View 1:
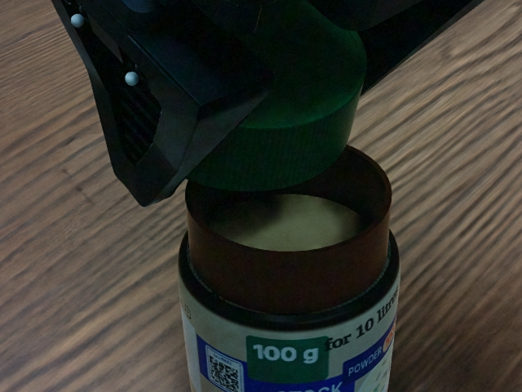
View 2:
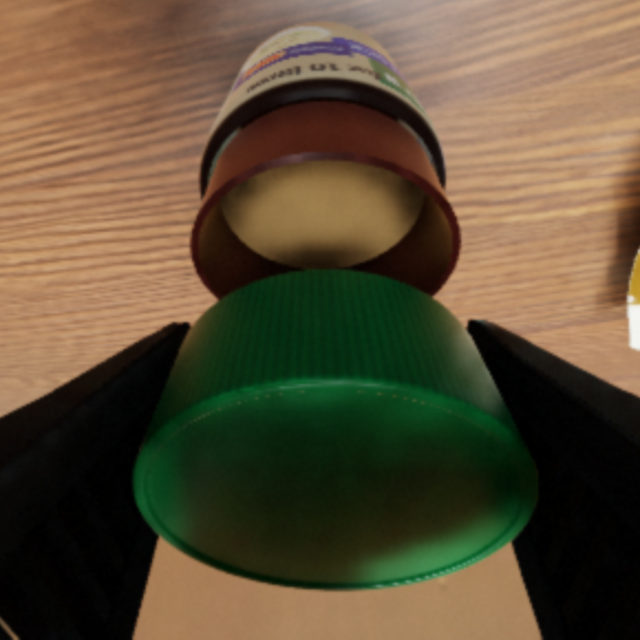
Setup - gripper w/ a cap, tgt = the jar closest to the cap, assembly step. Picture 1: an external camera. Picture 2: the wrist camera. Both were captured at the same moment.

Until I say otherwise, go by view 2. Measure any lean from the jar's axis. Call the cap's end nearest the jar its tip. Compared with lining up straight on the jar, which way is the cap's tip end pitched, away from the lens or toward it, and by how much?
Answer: Away from the lens, 14.6°

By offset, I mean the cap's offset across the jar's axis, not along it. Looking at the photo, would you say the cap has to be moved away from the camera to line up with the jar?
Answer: No

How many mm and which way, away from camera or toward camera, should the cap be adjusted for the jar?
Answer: 22.3 mm toward the camera.
